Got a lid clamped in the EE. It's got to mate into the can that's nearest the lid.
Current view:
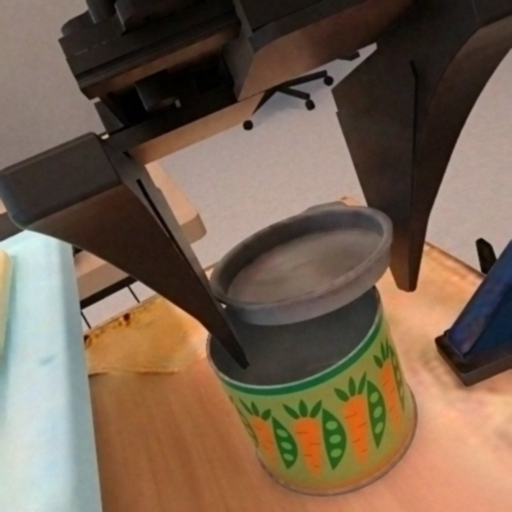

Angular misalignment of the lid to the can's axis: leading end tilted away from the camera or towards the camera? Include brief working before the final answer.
Leading end at [306, 273]
10 mm back along its center line: [297, 249]
If it were straight, that would be at [297, 250]
The difference has a component of 1.6 px away from the camera
At about 1.48 px/mm, that's 1.6 / 1.48 = 1.1 mm
Its tail end leans asin(1.1 / 10) = 6° that way, so its leading end points towards the camera
Answer: towards

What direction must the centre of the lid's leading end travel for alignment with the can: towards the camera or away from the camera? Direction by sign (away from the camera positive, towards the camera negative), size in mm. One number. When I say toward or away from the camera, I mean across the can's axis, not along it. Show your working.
Leading end at [306, 273], can at [290, 318]
Gap along the axis ≈ 11.0 mm
Pushed straight in, it lands at [315, 298]
Its miss has a component of 10.2 px away from the camera
Scale that way ≈ 1.68 px/mm
Offset = 10.2 / 1.68 = 6.1 mm
Answer: -6.1
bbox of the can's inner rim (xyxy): [210, 266, 376, 385]
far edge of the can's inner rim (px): [275, 275]
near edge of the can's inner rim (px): [310, 376]
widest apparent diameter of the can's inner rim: 175 px
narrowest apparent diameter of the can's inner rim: 105 px
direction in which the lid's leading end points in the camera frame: [0.35, 0.85, 0.39]
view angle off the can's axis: 53 degrees
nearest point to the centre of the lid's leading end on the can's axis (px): [280, 294]
